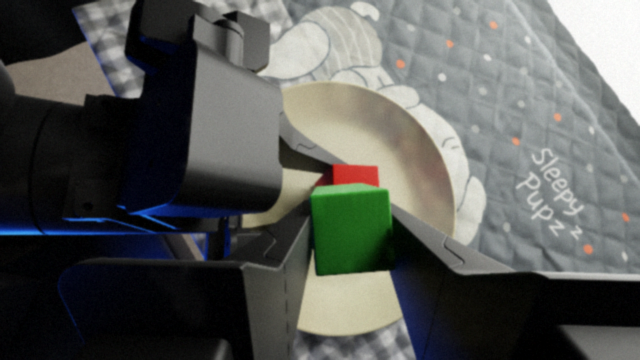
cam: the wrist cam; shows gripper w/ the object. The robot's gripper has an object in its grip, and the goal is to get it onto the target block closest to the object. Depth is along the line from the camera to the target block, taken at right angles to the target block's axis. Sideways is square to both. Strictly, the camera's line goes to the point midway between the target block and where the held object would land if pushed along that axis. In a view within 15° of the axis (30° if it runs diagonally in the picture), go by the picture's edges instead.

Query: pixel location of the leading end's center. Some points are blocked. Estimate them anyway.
(340, 208)

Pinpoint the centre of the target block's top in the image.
(357, 188)

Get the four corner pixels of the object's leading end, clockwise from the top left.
(315, 186), (361, 182), (365, 229), (319, 233)

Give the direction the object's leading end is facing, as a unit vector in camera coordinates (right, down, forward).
[0.02, -0.02, 1.00]

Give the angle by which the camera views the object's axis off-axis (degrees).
8

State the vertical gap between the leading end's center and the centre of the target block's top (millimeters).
6.1

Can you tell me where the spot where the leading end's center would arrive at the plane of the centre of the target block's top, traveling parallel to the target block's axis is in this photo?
(337, 209)

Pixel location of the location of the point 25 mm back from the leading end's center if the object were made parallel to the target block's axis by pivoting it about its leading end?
(353, 202)

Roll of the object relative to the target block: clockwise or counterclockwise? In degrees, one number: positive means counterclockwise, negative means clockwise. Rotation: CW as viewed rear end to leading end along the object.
+5

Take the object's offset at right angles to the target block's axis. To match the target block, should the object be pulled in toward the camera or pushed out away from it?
Pushed out

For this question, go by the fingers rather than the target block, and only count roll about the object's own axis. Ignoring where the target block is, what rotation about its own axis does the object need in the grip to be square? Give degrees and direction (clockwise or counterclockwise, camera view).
6° clockwise

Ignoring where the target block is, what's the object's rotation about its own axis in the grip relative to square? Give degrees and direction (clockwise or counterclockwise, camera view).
6° counterclockwise

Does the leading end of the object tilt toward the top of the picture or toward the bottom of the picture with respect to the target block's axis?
Up

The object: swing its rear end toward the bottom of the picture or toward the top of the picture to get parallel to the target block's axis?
Up

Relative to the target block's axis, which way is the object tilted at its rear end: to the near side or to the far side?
Near side

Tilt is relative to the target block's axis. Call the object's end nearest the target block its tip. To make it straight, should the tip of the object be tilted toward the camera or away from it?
The tip should be tilted 17° toward the camera.
